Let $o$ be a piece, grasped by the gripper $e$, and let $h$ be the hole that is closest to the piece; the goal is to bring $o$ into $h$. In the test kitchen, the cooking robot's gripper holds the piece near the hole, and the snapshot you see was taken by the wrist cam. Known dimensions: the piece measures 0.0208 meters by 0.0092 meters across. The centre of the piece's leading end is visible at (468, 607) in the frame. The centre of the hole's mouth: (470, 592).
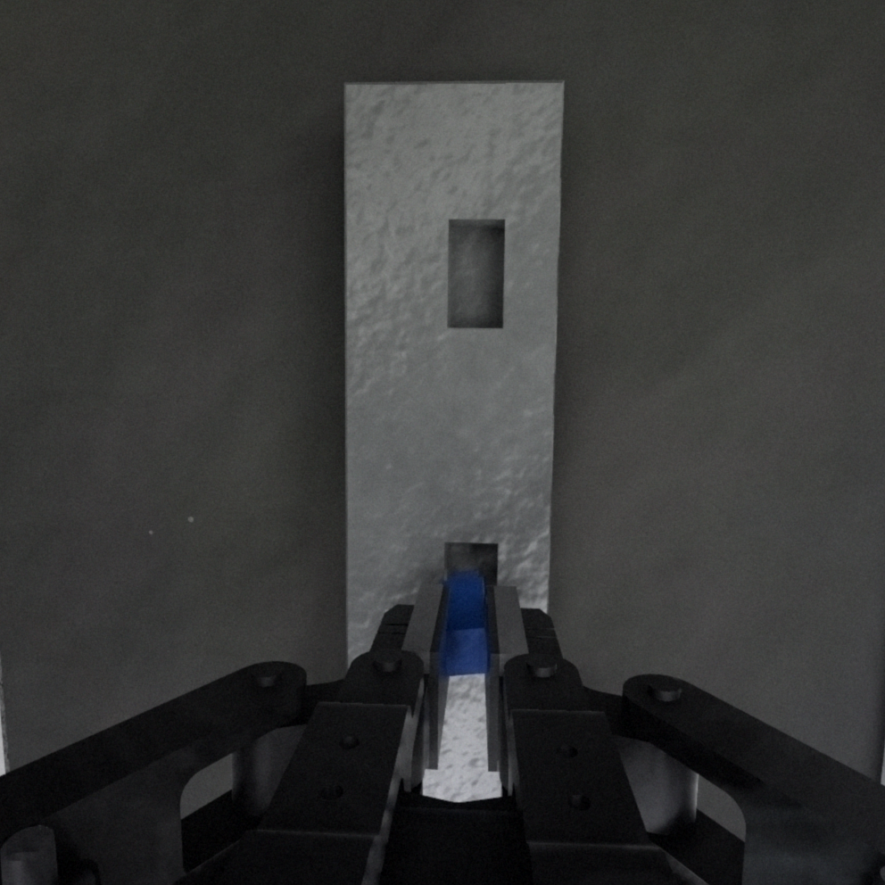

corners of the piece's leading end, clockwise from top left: (450, 572), (477, 569), (485, 642), (459, 645)
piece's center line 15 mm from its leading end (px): (466, 632)
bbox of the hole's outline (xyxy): [443, 541, 498, 641]
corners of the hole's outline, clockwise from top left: (444, 541), (498, 543), (496, 641), (443, 639)
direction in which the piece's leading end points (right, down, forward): [0.05, -0.10, 0.99]
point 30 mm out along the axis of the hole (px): (465, 644)

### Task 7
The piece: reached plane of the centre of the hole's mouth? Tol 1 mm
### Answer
yes
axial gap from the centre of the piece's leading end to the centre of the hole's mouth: 0.6 mm
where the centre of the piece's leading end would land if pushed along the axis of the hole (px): (468, 606)
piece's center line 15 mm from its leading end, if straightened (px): (465, 632)

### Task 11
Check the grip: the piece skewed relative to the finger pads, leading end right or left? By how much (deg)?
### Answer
0°

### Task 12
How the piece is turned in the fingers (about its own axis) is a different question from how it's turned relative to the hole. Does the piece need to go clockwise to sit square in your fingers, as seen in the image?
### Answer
Yes

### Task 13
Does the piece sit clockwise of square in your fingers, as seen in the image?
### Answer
No

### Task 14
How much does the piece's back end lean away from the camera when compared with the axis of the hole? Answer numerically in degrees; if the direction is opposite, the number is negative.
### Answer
-1

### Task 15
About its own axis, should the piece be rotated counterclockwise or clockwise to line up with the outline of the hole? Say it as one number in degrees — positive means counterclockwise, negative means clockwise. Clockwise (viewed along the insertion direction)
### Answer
-7

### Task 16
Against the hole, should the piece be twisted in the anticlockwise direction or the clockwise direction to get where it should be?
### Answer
clockwise

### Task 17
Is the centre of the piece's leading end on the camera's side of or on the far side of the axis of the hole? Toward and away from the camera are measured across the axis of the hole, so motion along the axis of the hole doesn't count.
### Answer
far side

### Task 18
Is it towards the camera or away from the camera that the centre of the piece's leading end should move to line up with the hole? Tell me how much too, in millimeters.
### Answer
3.6 mm towards
